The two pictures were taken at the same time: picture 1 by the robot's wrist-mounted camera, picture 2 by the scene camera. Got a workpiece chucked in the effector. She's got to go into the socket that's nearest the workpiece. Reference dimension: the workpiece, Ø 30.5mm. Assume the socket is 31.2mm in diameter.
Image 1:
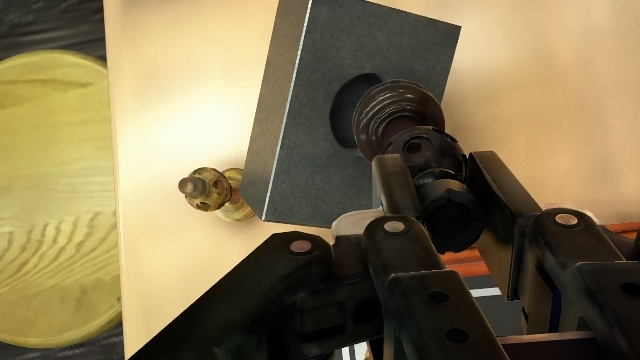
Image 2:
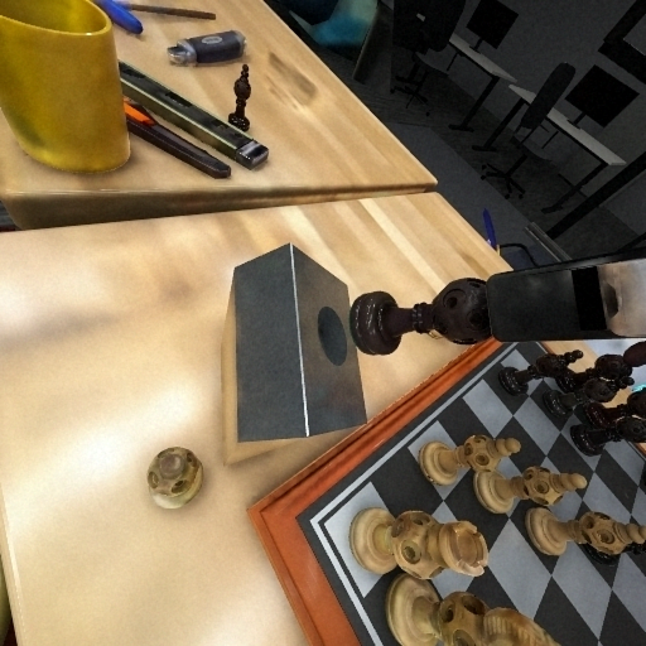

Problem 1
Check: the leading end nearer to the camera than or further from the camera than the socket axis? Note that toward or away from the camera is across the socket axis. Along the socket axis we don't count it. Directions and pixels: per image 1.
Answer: further
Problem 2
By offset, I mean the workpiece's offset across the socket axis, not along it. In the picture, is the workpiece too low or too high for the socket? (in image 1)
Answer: It's too high in the picture.
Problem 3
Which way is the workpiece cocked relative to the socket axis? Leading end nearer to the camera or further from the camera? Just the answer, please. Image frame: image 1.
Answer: further
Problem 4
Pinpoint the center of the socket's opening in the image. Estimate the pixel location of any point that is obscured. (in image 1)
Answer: [368, 115]
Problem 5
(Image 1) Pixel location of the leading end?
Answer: [395, 120]
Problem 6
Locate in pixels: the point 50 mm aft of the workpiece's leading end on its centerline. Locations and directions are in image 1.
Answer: [425, 178]
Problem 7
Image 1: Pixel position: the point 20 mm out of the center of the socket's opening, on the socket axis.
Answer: [393, 125]
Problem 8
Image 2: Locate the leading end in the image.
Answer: [367, 324]
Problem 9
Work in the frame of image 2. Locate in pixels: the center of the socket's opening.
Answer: [333, 335]
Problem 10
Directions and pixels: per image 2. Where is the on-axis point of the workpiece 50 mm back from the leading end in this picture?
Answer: [478, 310]
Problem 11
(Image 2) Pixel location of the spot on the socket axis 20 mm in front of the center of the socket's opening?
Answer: [369, 326]
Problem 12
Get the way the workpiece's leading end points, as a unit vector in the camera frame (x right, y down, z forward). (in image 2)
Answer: [-0.71, 0.10, 0.70]
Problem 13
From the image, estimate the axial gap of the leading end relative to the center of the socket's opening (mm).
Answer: 18.6 mm
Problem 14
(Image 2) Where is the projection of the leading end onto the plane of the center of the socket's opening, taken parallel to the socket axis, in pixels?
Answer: [334, 333]
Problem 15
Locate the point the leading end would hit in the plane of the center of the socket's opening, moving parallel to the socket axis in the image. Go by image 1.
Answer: [372, 111]
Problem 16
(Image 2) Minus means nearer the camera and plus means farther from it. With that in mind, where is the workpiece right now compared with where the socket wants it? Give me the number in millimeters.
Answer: +1.6 mm
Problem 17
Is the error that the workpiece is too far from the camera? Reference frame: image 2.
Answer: Yes
